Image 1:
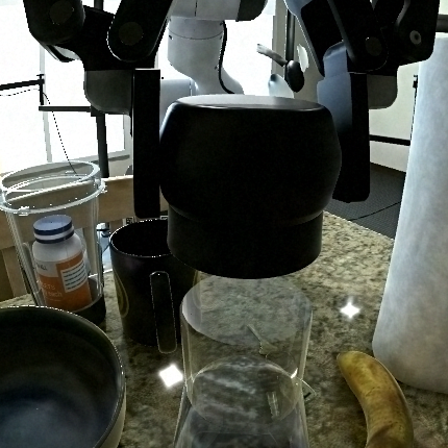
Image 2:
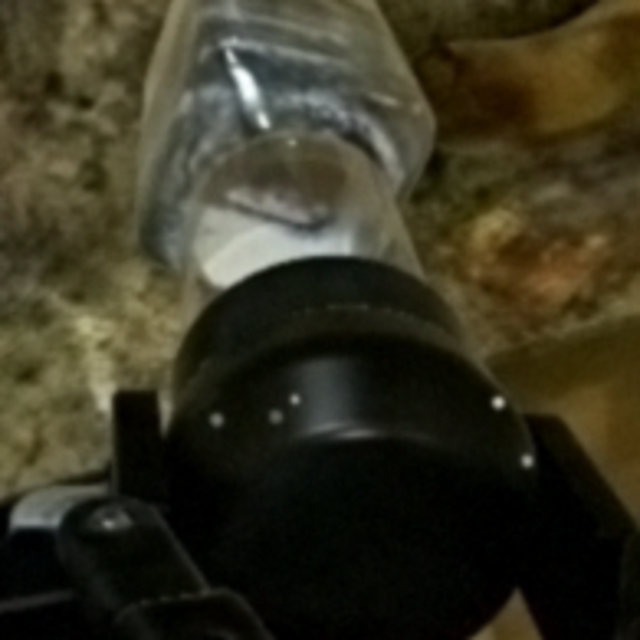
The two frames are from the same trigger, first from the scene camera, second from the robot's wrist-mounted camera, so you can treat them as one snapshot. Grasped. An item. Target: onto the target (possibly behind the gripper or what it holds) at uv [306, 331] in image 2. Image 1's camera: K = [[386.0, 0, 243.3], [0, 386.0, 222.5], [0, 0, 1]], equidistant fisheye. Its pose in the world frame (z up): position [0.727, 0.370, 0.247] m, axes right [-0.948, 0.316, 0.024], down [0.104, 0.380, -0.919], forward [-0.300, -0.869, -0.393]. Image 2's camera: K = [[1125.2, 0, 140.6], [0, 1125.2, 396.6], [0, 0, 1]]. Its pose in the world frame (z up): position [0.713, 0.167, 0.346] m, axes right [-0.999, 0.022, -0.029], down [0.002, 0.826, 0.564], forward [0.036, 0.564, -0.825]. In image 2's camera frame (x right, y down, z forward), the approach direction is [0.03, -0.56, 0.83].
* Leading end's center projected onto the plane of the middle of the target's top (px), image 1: [242, 298]
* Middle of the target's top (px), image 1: [246, 303]
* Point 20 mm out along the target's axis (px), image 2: [318, 394]
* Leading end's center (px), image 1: [244, 238]
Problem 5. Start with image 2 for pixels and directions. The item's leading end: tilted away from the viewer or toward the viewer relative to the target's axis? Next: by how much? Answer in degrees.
Toward, 1°
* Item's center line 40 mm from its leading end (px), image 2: [354, 560]
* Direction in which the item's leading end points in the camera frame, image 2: [0.02, -0.58, 0.82]
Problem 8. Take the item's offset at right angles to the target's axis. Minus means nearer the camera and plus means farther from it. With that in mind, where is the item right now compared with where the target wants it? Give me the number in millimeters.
-3 mm
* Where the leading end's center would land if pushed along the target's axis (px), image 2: [307, 316]
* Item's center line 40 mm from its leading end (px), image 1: [250, 108]
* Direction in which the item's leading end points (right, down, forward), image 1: [-0.04, 0.91, 0.40]
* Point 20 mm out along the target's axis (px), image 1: [247, 249]
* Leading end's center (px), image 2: [320, 386]
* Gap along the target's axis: 2.2 cm
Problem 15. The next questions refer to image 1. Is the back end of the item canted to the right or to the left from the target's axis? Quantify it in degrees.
Right, 1°
